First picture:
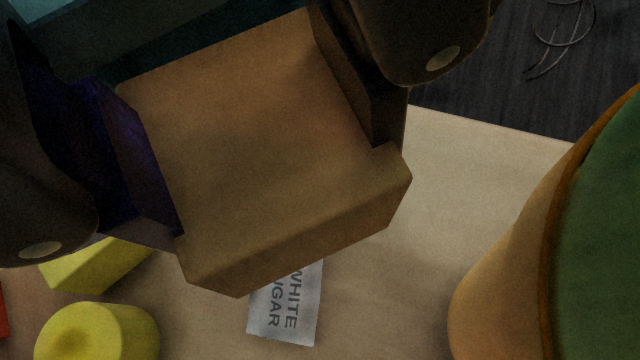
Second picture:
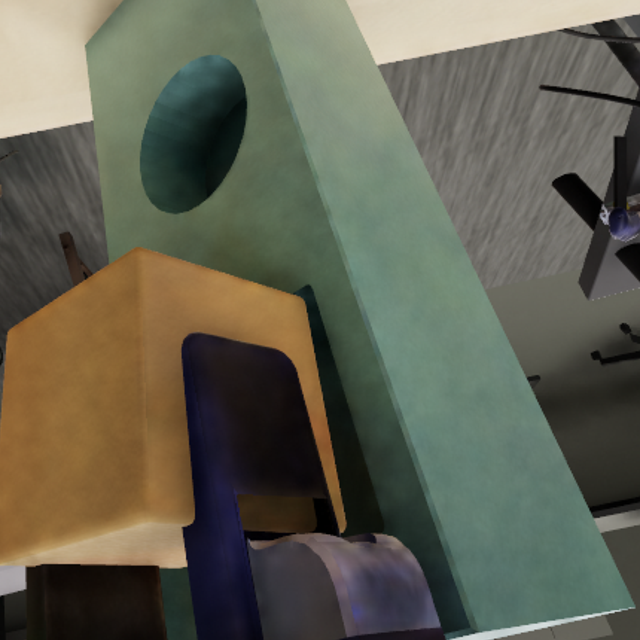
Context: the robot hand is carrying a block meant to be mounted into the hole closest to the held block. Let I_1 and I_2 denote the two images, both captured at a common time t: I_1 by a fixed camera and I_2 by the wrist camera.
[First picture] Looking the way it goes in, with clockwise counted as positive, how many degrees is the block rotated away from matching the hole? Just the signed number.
+5

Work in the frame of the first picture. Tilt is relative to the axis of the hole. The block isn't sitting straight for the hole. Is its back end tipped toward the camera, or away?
Away

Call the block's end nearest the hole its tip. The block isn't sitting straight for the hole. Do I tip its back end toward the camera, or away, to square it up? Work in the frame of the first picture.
Toward

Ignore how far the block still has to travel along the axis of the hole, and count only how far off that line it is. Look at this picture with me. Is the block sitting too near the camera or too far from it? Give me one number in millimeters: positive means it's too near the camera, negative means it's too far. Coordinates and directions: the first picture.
-0.7 mm

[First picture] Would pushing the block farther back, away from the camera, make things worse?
Yes

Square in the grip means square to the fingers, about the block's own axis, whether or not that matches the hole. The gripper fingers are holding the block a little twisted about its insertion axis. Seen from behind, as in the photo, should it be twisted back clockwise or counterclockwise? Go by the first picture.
Counterclockwise
